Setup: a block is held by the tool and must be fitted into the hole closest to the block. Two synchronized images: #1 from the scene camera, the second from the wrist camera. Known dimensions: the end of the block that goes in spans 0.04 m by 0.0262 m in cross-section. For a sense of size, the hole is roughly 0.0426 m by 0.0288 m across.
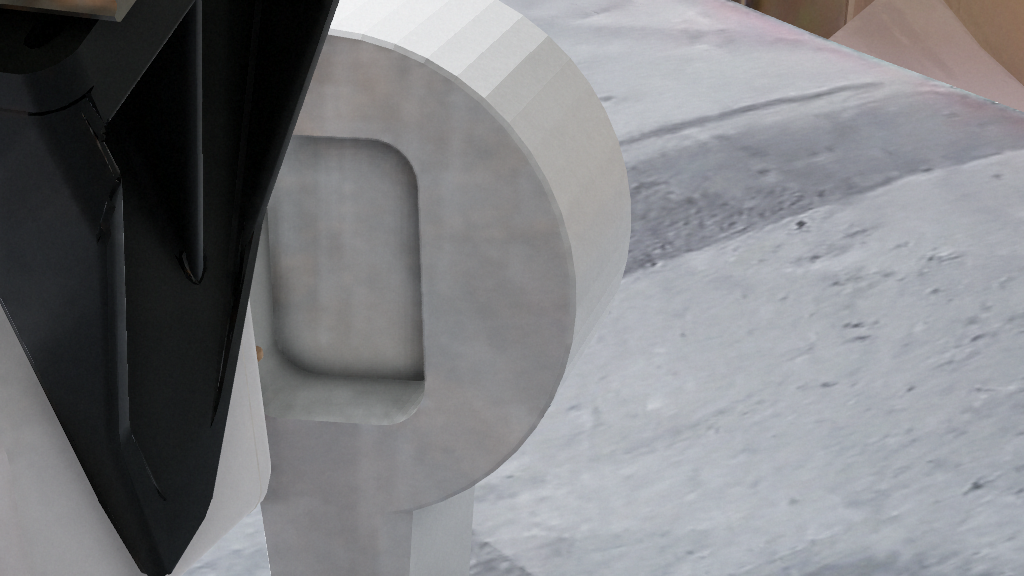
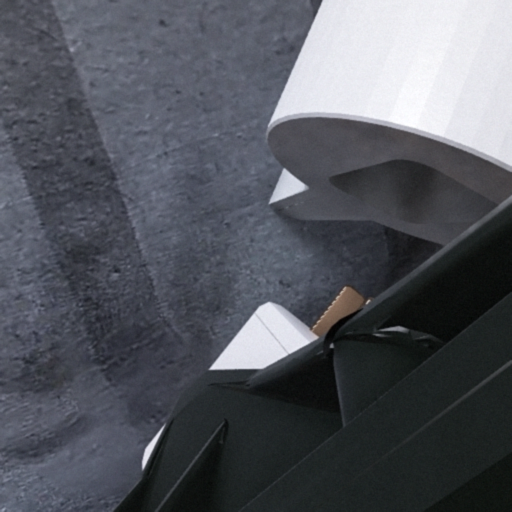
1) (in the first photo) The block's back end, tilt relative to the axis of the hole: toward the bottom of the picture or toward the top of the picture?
down
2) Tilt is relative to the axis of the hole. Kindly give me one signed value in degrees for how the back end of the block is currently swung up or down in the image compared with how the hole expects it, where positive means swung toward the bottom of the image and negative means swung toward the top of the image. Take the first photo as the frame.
+9.0°
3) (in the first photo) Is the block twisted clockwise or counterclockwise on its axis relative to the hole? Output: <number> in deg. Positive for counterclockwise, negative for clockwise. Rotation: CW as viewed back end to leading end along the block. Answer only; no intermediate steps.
-0.4
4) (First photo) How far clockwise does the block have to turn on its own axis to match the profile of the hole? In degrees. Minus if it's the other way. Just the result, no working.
-0.4
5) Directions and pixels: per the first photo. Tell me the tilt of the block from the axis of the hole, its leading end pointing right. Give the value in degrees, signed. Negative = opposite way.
+13.5
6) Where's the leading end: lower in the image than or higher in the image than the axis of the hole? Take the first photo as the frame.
higher
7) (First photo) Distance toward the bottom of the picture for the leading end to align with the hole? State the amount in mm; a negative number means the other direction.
+5.0
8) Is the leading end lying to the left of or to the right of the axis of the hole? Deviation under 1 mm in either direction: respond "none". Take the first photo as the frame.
left
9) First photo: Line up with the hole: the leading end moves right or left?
right
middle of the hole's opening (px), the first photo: (323, 281)
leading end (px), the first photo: (241, 305)
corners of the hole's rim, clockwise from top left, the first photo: (218, 131), (416, 140), (426, 428), (235, 414)
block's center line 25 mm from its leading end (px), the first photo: (133, 392)
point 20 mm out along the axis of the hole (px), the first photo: (277, 327)
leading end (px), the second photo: (368, 297)
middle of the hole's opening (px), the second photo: (408, 196)
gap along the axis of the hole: 26.0 mm
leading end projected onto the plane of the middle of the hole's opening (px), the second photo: (411, 189)
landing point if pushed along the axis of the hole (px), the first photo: (303, 246)
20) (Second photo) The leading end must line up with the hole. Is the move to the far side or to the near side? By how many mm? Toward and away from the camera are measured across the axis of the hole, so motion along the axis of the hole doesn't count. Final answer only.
far side, 5.7 mm
